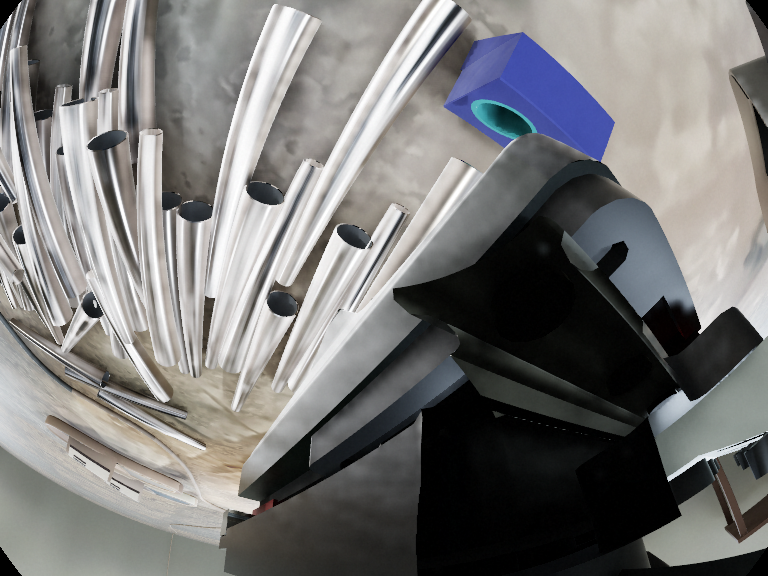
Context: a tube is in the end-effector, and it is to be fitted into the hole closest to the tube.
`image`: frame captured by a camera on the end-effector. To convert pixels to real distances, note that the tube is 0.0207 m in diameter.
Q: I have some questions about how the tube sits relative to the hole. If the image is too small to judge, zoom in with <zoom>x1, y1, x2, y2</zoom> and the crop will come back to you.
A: <zoom>430, 50, 610, 230</zoom>
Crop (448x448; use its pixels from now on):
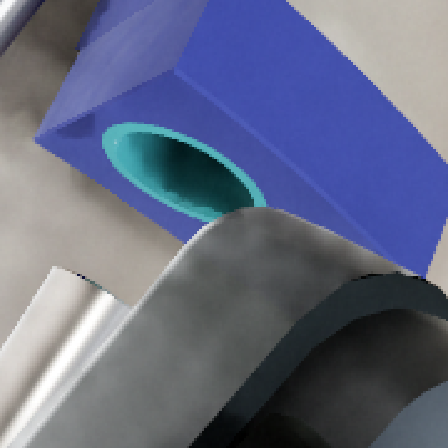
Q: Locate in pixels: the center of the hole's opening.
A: [184, 177]
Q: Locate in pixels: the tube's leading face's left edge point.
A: [54, 266]
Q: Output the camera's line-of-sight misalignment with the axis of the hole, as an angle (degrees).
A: 66°
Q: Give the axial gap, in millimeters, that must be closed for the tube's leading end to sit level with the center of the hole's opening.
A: 23.5 mm
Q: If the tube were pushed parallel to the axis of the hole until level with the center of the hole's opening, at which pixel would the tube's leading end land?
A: [181, 174]
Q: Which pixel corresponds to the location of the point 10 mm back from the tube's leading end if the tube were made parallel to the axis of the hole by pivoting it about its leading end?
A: [85, 368]
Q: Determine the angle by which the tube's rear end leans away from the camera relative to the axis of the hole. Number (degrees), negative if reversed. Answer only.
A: 6
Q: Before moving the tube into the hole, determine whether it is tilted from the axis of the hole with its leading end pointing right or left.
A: right
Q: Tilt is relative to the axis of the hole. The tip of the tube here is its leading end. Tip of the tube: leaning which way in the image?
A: Right
